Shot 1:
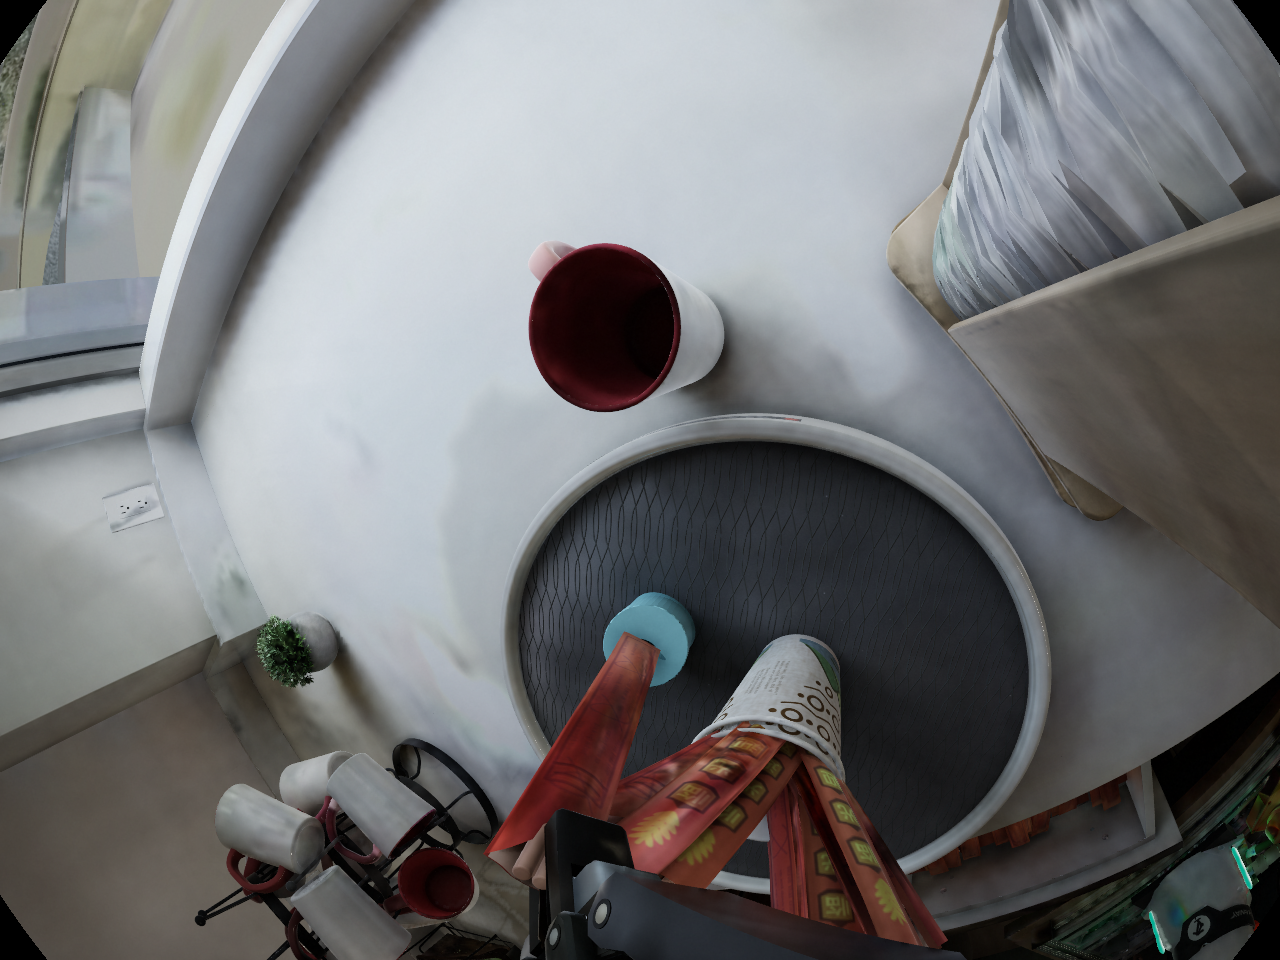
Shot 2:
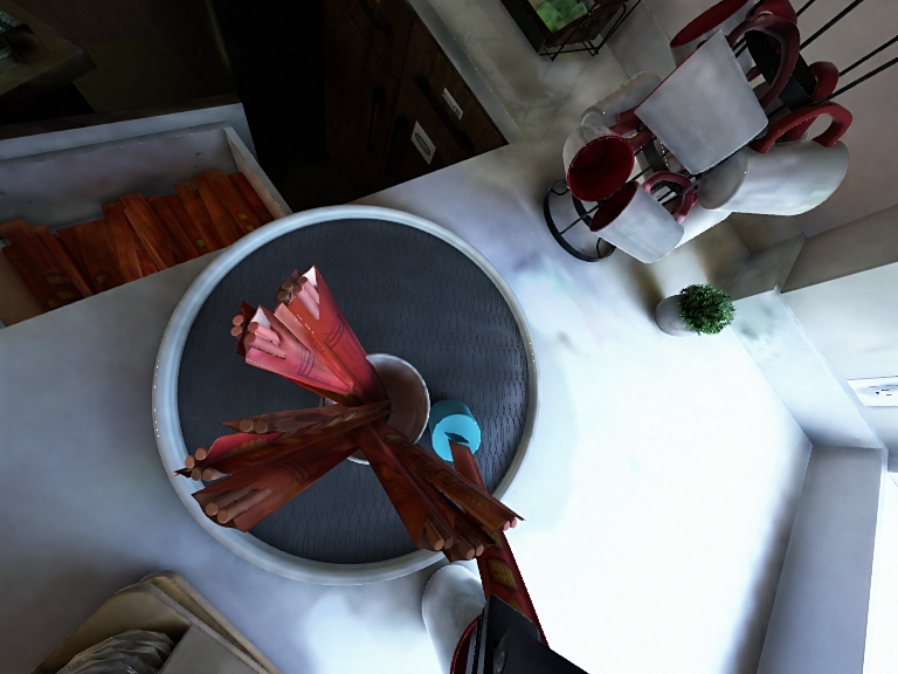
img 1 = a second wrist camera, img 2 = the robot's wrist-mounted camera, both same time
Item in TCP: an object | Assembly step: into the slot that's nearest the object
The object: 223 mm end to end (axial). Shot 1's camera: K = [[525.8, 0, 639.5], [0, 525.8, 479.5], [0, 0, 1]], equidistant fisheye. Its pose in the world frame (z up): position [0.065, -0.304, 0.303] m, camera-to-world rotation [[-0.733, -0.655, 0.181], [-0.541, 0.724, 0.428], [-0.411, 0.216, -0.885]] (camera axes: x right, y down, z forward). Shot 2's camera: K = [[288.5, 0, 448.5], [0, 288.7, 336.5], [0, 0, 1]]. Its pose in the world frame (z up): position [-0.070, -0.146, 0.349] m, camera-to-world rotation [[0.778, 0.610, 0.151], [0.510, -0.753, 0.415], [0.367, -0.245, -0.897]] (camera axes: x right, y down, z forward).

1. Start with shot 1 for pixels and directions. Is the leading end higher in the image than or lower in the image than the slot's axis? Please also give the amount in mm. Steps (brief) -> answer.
Leading end at (642, 640), slot at (645, 646)
Gap along the axis ≈ 1.5 mm
Pushed straight in, it lands at (643, 639)
Its miss has a component of 6.9 px toward the top of the picture
Scale that way ≈ 1.54 px/mm
Offset = 6.9 / 1.54 = 4.5 mm
So: Higher, 4.5 mm
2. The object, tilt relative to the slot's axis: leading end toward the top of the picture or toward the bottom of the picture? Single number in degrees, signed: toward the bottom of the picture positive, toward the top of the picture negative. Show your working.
Leading end at (642, 640)
50 mm back along its center line: (631, 665)
If it were straight, that would be at (629, 658)
The difference has a component of 7.1 px toward the bottom of the picture
At about 1.8 px/mm, that's 7.1 / 1.8 = 3.9 mm
Its back end leans asin(3.9 / 50) = 4° that way, so its leading end points toward the top of the picture
So: -4
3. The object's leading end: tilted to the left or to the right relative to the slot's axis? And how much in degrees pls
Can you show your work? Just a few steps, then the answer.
Leading end at (642, 640)
50 mm back along its center line: (631, 665)
If it were straight, that would be at (629, 658)
The difference has a component of 2.3 px to the right
At about 1.86 px/mm, that's 2.3 / 1.86 = 1.2 mm
Its back end leans asin(1.2 / 50) = 1° that way, so its leading end points to the left
So: Left, 1°
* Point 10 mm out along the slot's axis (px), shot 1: (642, 650)
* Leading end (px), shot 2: (458, 442)
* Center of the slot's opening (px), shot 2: (456, 438)
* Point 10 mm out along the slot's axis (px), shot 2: (457, 442)
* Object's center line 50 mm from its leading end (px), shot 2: (464, 463)
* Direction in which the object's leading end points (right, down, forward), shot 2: [-0.09, -0.02, 1.00]
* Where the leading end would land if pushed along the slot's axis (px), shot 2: (457, 441)
